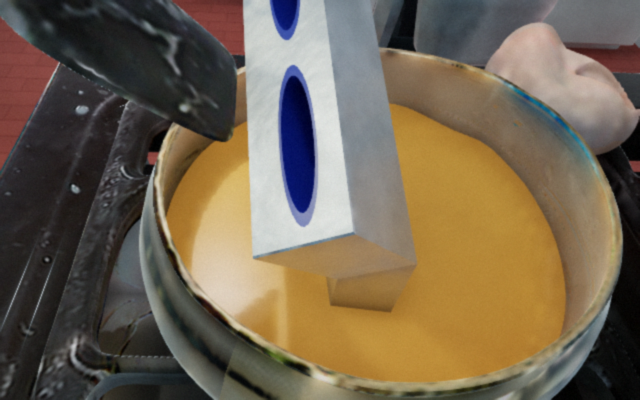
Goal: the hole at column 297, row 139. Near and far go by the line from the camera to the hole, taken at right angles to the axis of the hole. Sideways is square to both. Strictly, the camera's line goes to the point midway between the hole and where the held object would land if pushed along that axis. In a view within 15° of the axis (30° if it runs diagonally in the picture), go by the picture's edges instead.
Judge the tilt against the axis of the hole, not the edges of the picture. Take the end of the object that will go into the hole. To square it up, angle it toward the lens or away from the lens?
Away from the lens
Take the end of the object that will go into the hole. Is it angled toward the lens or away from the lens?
Toward the lens
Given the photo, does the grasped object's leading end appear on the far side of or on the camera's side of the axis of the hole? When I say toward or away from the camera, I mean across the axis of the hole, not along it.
Far side
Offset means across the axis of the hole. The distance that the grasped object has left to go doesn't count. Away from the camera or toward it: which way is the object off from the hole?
away
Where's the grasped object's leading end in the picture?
[236, 100]
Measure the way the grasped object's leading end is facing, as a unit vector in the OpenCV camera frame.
[0.60, 0.32, 0.73]
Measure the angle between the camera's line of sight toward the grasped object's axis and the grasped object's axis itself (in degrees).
59°
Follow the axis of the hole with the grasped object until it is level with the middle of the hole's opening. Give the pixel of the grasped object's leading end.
[245, 107]
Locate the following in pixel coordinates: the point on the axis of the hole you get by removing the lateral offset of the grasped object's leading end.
[288, 133]
